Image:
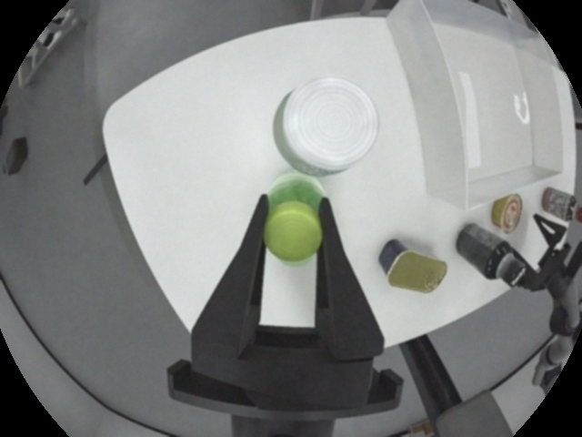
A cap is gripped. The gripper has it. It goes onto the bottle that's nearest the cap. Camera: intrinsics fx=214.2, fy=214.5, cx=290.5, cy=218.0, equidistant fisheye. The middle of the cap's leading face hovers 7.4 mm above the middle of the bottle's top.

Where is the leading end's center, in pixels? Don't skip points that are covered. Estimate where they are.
(293, 228)

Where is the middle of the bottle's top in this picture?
(295, 249)

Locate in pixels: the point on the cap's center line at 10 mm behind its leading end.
(292, 235)

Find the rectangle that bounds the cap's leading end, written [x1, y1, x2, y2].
[265, 201, 320, 252]

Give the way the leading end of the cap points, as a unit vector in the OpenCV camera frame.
[0.03, -0.34, 0.94]

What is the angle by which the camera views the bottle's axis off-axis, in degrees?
27

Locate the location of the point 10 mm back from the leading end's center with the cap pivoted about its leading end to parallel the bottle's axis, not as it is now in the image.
(292, 235)

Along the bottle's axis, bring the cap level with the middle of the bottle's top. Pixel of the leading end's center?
(293, 223)

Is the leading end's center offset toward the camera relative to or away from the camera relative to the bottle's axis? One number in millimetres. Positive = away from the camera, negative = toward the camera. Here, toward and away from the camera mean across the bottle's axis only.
-16.6

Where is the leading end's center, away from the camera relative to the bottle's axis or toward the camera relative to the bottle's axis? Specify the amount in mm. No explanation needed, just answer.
16.6 mm toward
